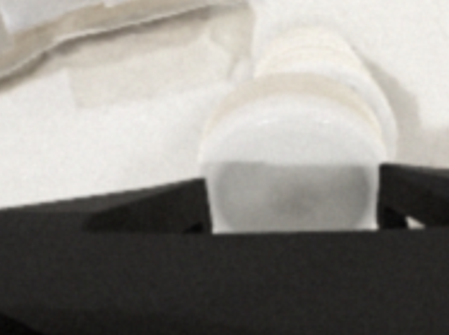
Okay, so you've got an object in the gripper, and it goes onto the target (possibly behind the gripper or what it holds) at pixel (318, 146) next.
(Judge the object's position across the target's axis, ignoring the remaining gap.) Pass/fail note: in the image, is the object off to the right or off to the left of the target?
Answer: Off to the left

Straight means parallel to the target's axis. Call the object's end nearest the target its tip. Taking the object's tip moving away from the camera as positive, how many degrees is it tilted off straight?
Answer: -15°

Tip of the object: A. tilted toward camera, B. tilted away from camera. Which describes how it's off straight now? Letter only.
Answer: A

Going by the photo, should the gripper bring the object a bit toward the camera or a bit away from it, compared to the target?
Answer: A bit away from the camera, 2.9 mm.

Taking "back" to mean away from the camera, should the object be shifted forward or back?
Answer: back
